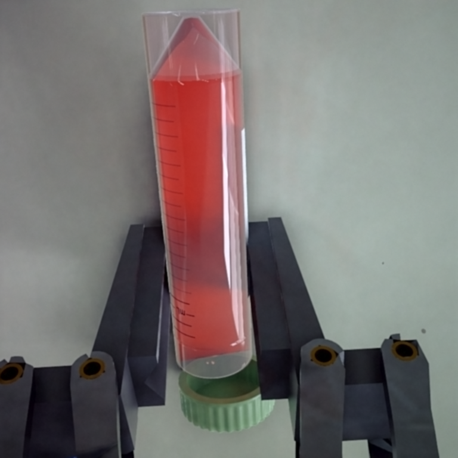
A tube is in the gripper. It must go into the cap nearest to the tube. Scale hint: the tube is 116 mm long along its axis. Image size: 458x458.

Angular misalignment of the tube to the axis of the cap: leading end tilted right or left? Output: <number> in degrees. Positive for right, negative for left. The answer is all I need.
-1
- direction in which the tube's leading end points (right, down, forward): [0.04, 0.91, 0.41]
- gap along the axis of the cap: 6.2 mm

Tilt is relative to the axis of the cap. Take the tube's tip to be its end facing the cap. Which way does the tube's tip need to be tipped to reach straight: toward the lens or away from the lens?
Toward the lens, by 7°.

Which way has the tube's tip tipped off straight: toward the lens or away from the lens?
Away from the lens, by 7°.
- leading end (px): (214, 354)
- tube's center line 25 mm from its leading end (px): (210, 295)
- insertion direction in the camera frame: [0.06, 0.96, 0.29]
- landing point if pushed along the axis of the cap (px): (215, 369)
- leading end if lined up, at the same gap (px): (224, 360)
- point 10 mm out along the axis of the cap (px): (224, 350)

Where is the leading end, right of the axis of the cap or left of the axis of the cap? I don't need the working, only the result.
left

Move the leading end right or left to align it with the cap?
right
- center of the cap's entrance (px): (226, 375)
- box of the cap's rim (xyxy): [186, 355, 264, 398]

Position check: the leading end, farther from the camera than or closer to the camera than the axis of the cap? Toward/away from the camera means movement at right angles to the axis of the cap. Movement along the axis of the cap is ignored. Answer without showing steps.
farther

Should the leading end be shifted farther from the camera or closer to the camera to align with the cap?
closer
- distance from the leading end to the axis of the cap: 5.7 mm
